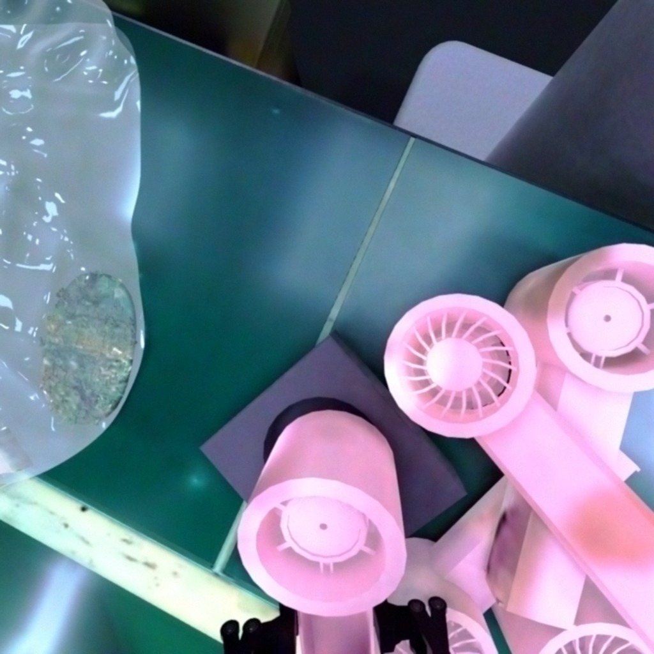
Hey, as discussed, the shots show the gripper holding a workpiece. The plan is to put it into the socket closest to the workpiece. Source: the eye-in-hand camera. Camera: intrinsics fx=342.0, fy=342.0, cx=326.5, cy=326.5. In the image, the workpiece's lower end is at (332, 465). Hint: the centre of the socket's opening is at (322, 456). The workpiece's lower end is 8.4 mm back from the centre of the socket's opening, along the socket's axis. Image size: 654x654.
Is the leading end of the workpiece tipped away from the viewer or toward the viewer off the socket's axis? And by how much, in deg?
Toward, 10°

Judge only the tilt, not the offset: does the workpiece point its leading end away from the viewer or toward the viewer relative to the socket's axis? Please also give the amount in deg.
Toward, 10°
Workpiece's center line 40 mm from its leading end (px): (322, 532)
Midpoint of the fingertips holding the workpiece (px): (331, 586)
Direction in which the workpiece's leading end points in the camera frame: [0.12, -0.25, 0.96]
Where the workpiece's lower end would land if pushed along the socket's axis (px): (334, 457)
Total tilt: 10°
